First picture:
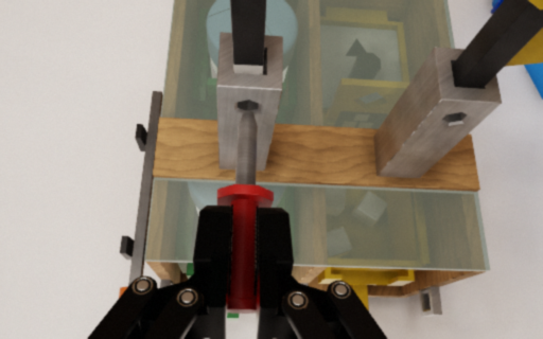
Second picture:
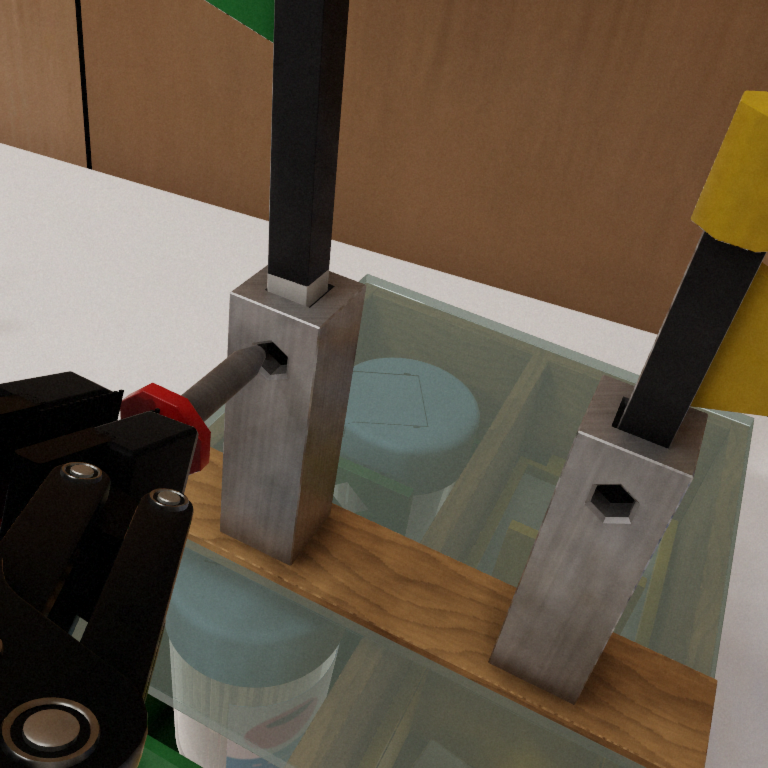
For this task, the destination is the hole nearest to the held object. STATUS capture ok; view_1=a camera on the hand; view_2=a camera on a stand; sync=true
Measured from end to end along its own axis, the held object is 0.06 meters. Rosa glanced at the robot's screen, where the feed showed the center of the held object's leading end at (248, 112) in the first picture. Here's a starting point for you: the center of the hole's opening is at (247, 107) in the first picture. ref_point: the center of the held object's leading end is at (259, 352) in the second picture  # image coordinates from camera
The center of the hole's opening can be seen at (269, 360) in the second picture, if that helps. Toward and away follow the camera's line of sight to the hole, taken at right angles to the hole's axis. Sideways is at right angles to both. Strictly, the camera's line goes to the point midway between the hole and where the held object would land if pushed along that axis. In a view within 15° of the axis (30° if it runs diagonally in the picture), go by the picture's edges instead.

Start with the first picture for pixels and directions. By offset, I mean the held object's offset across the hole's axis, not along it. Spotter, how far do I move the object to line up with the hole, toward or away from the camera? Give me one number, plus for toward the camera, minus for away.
-4.7 mm
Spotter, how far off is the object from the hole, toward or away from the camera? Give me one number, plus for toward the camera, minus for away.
+4.7 mm
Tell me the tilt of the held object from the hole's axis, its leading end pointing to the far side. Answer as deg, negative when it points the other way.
1
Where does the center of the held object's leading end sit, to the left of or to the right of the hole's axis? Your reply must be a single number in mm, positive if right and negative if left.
0.2
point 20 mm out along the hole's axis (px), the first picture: (245, 163)
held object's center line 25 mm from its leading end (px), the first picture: (245, 187)
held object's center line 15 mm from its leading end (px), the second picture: (213, 391)
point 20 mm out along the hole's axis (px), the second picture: (210, 413)
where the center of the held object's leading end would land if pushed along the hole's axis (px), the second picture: (271, 341)
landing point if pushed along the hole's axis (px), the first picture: (248, 99)
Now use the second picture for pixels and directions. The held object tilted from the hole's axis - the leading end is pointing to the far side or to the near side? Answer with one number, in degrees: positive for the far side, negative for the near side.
0
